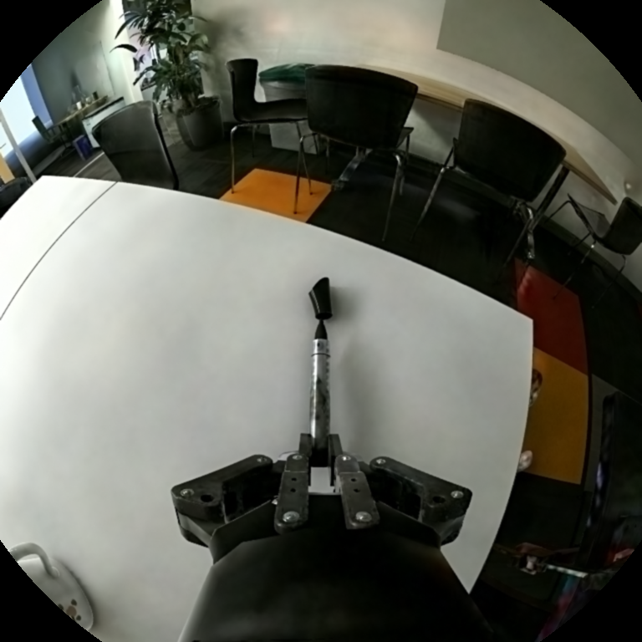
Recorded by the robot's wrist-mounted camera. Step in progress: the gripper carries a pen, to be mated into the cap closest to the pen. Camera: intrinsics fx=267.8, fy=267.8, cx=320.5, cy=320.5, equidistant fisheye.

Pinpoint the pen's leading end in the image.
(321, 318)

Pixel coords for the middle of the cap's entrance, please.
(323, 315)

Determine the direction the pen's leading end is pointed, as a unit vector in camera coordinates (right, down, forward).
[0.01, -0.85, 0.53]

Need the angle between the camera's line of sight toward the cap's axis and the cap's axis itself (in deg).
62°

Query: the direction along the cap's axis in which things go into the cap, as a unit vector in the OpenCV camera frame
[-0.11, -0.88, 0.46]

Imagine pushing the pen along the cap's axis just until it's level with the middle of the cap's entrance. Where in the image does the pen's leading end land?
(320, 312)

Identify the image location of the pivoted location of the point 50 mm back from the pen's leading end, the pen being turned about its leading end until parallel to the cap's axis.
(328, 374)

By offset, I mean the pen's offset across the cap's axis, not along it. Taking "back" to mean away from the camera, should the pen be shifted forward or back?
back

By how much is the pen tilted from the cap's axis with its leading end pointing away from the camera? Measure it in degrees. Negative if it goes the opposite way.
+5

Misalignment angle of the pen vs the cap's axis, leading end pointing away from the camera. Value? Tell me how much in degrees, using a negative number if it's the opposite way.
+5

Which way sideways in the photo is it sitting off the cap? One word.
left

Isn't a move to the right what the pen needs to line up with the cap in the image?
Yes

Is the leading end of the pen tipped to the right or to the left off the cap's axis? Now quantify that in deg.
Right, 7°
